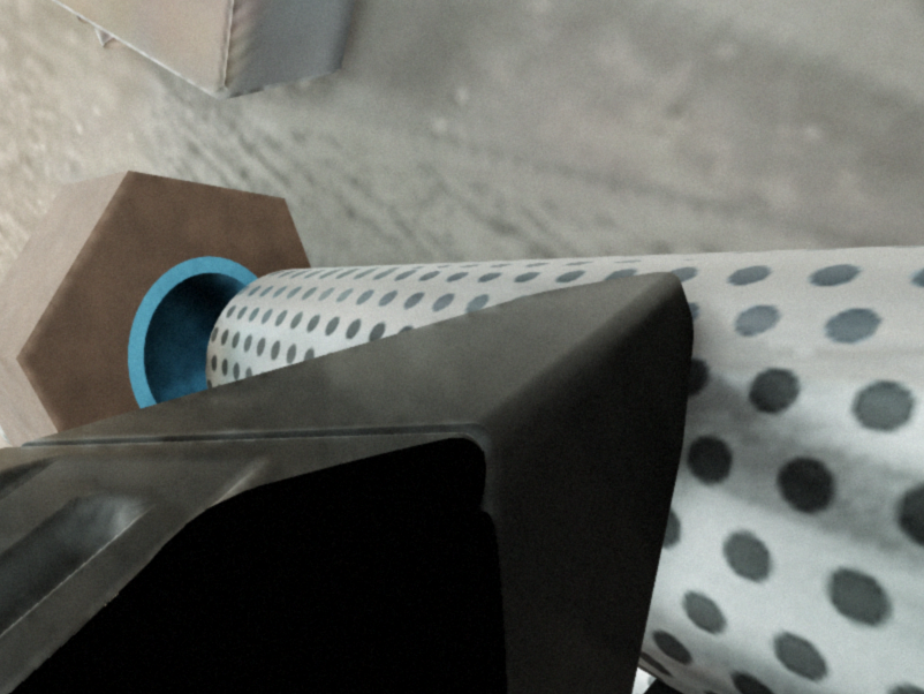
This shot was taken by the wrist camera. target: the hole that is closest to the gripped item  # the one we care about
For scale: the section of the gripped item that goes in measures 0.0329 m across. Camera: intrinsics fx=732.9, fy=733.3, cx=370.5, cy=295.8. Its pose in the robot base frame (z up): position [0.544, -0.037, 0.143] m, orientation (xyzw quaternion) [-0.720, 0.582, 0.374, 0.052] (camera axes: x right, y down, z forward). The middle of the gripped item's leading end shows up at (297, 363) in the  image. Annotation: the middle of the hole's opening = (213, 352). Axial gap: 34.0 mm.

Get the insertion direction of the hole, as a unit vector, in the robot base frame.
[-0.35, 0.94, 0.00]

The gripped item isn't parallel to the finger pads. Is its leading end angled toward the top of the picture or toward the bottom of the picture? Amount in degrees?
0 degrees

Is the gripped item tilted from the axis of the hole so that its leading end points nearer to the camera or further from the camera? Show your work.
If it were straight, the gripped item would be seen about 44° from end-on
It's seen about 25° from end-on
Its tail end leans 44 - 25 = 19° nearer to the camera, so its leading end points further from the camera
So: Further

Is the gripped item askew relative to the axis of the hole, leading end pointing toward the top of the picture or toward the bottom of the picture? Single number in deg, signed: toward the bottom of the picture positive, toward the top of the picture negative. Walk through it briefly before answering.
Leading end at (297, 363)
50 mm back along its center line: (474, 407)
If it were straight, that would be at (566, 380)
The difference has a component of 30.1 px toward the bottom of the picture
At about 8.22 px/mm, that's 30.1 / 8.22 = 3.7 mm
Its tail end leans asin(3.7 / 50) = 4° that way, so its leading end points toward the top of the picture
So: -4

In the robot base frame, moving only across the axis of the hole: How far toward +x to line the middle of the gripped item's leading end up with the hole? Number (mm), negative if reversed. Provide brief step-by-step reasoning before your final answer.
Move toward the bottom of the picture ≈ -1.2 mm, along [-0.83, -0.31, 0.46]
Move further from the camera ≈ 7.9 mm, along [-0.43, -0.16, -0.89]
x: -1.2 × -0.83 + 7.9 × -0.43 = -2.4 mm
So: -2.4

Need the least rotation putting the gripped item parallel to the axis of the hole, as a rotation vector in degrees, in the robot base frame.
[18, 7, -5]

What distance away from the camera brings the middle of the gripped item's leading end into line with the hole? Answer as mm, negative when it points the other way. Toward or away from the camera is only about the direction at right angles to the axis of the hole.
+7.9

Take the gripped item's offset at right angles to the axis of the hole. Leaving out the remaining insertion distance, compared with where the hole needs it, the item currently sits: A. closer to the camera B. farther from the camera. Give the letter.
A

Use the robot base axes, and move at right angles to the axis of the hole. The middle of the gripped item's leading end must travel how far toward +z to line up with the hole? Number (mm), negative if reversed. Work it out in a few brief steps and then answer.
Move toward the bottom of the picture ≈ -1.2 mm, along [-0.83, -0.31, 0.46]
Move further from the camera ≈ 7.9 mm, along [-0.43, -0.16, -0.89]
z: -1.2 × 0.46 + 7.9 × -0.89 = -7.6 mm
So: -7.6

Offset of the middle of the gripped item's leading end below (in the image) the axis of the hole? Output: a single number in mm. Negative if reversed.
+1.2

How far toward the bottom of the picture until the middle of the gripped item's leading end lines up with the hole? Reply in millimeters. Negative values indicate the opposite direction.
-1.2
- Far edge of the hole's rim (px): (272, 355)
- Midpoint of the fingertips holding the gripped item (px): (663, 480)
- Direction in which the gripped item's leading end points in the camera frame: [-0.49, -0.02, 0.87]
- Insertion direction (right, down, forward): [-0.76, 0.01, 0.65]
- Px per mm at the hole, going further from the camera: 3.8
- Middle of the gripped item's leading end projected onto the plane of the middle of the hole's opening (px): (181, 355)
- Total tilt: 20 degrees
